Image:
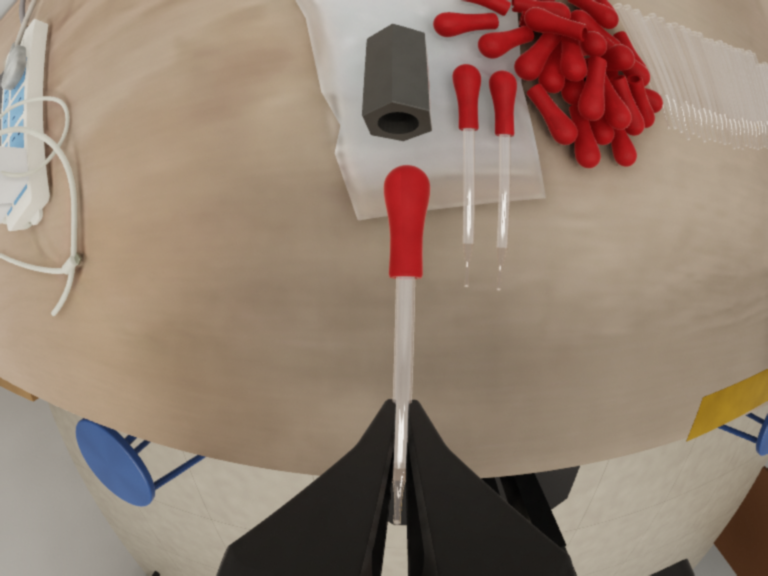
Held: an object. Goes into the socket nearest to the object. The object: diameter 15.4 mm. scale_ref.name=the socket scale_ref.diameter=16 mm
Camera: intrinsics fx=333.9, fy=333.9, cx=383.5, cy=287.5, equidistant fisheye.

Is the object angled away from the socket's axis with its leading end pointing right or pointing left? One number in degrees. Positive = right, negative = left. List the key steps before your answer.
Leading end at (407, 167)
50 mm back along its center line: (404, 318)
If it were straight, that would be at (406, 318)
The difference has a component of 1.8 px left
At about 3.24 px/mm, that's 1.8 / 3.24 = 0.6 mm
Its rear end leans asin(0.6 / 50) = 1° that way, so its leading end points right
Answer: 1
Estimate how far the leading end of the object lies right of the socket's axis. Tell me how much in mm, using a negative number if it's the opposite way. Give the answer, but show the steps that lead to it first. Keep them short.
Leading end at (407, 167), socket at (398, 123)
Gap along the axis ≈ 24.1 mm
Pushed straight in, it lands at (406, 109)
Its miss has a component of 8.4 px right
Scale that way ≈ 2.67 px/mm
Offset = 8.4 / 2.67 = 3.1 mm
Answer: 3.1
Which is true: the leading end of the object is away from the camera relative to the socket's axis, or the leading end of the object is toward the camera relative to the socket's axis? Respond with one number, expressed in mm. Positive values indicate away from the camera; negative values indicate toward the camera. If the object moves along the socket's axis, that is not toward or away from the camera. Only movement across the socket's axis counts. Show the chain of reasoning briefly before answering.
Leading end at (407, 167), socket at (398, 123)
Gap along the axis ≈ 24.1 mm
Pushed straight in, it lands at (406, 109)
Its miss has a component of 13.7 px toward the camera
Scale that way ≈ 1.45 px/mm
Offset = 13.7 / 1.45 = 9.4 mm
Answer: -9.4
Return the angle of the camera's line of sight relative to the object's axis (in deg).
64 degrees
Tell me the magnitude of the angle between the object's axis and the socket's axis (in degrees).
1 degree
